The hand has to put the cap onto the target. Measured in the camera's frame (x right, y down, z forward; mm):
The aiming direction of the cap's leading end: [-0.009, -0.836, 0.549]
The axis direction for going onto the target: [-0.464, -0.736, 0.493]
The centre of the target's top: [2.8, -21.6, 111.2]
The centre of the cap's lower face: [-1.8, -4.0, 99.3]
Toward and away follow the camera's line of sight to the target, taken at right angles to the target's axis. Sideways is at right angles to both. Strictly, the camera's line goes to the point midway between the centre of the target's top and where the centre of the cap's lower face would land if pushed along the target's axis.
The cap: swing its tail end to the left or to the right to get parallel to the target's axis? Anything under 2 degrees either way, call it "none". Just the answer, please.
Right
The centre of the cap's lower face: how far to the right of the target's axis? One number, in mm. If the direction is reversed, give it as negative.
-13
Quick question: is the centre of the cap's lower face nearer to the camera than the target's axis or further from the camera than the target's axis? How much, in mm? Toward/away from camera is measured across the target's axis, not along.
5 mm nearer
